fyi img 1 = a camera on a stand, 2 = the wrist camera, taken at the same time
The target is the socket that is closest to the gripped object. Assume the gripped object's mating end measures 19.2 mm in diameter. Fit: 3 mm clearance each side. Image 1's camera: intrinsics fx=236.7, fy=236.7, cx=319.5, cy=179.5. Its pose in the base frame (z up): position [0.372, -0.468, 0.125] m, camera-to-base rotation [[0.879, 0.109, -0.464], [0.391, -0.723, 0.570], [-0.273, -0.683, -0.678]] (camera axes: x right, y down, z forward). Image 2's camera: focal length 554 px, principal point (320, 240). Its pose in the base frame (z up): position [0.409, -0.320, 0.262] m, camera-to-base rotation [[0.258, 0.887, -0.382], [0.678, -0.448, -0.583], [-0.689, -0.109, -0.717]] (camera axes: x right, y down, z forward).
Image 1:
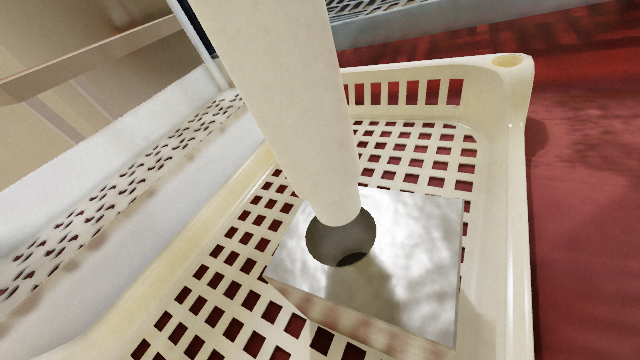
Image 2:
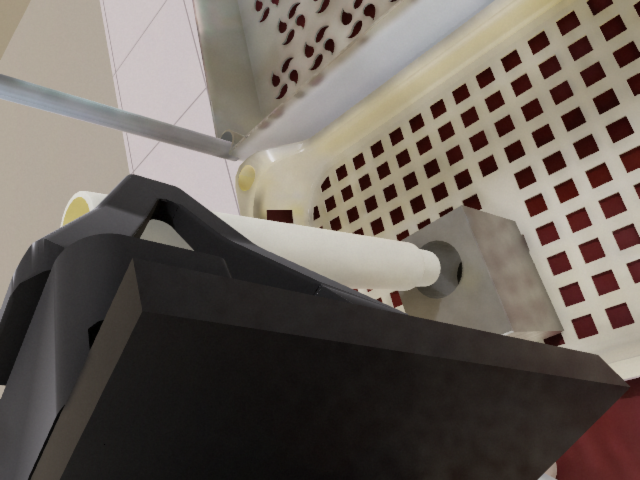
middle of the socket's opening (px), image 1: (339, 231)
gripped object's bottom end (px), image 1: (337, 205)
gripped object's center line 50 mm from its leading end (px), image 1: (270, 28)
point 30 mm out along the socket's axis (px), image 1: (314, 169)
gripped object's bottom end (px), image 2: (425, 268)
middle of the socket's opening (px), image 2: (436, 269)
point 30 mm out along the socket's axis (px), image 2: (395, 264)
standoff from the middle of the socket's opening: 12.3 mm
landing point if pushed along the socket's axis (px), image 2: (440, 270)
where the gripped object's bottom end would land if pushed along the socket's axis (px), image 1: (345, 227)
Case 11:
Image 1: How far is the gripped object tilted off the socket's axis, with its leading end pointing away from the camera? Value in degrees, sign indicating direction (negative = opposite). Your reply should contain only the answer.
+1
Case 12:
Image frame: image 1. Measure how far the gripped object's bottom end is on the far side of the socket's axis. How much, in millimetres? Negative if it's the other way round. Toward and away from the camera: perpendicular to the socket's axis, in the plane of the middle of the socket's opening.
+0.7
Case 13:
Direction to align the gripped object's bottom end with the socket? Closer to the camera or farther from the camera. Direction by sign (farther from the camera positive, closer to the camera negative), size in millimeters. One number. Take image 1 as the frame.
-0.7
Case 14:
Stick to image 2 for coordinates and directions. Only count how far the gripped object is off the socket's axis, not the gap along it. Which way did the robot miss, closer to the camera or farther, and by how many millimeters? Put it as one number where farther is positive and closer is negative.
-2.5 mm
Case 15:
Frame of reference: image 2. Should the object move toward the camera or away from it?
away
